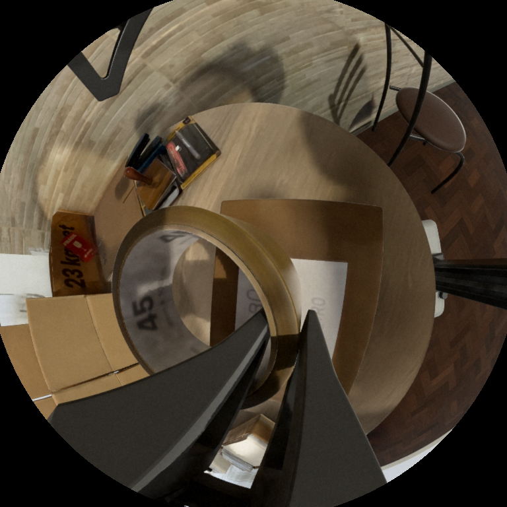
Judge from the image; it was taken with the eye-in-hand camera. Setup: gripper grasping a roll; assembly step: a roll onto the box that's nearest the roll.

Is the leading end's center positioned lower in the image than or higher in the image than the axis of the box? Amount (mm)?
13.5 mm higher
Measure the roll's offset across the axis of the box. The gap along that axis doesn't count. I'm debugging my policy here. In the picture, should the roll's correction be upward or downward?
Downward
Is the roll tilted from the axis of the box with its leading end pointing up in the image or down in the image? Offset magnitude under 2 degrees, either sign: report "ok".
Up
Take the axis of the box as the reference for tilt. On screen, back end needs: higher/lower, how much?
Higher, 6°
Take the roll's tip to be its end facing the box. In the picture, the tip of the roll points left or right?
left
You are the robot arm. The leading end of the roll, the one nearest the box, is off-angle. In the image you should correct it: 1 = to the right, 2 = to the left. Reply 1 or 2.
1
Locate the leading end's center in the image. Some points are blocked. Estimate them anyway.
[221, 298]
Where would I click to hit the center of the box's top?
[285, 318]
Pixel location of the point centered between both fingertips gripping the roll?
[290, 315]
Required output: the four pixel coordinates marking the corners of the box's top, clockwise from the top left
[221, 201], [383, 207], [338, 414], [209, 381]
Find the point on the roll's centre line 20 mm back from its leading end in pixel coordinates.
[204, 309]
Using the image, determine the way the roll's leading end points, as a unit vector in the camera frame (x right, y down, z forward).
[0.27, -0.06, 0.96]
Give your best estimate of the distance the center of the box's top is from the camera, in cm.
11.6 cm
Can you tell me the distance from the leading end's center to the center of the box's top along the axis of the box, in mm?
15.5
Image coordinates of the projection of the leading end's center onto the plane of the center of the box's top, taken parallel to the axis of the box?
[233, 294]
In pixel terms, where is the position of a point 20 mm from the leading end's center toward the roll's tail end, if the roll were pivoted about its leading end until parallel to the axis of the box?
[201, 305]
